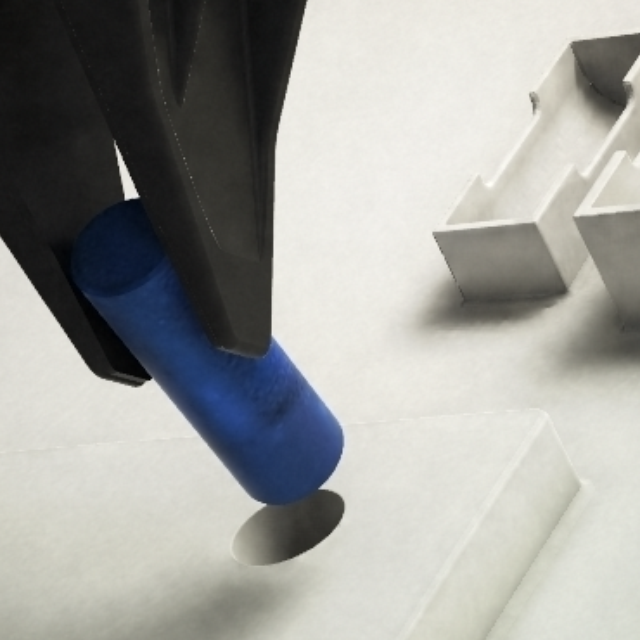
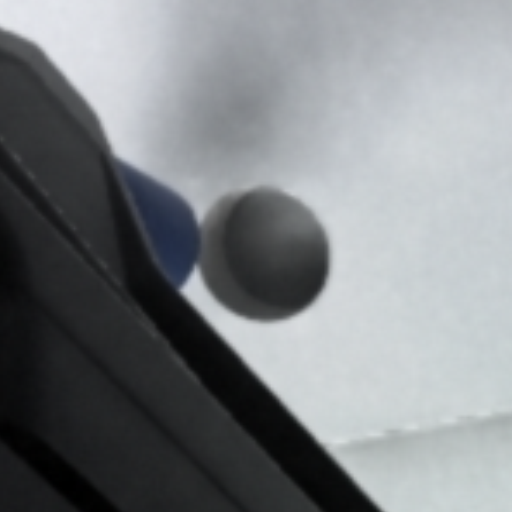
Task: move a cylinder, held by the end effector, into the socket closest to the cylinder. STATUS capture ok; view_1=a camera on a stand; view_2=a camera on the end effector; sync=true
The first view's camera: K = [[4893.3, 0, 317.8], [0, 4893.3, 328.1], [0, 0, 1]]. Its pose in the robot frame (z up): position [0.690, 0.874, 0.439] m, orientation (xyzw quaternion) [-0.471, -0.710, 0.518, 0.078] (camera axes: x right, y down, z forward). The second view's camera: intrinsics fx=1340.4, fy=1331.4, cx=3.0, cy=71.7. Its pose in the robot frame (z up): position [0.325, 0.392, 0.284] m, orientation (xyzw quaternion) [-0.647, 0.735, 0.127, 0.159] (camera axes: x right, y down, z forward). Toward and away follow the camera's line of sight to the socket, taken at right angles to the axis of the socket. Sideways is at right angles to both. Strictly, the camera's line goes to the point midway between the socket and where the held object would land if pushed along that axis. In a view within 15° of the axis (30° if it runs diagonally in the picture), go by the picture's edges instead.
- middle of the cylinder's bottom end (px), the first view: [293, 457]
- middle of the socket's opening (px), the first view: [287, 526]
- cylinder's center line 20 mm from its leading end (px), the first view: [225, 373]
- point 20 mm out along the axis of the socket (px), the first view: [230, 408]
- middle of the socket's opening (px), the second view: [261, 253]
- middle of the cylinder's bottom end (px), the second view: [139, 246]
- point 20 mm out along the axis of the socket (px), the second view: [221, 272]
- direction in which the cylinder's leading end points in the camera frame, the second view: [0.52, 0.32, 0.79]
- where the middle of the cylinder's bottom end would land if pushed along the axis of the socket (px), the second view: [174, 234]
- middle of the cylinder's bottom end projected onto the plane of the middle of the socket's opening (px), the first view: [334, 544]

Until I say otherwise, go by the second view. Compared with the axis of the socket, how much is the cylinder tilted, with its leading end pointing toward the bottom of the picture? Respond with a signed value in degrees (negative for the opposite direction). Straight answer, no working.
+20

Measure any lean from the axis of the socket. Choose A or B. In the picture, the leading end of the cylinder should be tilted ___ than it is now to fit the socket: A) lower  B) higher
B

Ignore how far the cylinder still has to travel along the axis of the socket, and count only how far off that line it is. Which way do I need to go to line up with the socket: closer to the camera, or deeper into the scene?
Closer to the camera.

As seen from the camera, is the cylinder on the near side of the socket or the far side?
far

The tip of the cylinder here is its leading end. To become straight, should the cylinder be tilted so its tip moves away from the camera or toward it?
It should be tilted so its tip moves away from the camera.

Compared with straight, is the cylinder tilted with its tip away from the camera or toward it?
It's tilted with its tip toward the camera.

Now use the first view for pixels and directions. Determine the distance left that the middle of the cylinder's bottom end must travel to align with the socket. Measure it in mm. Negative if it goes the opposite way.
+4.7

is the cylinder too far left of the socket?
no
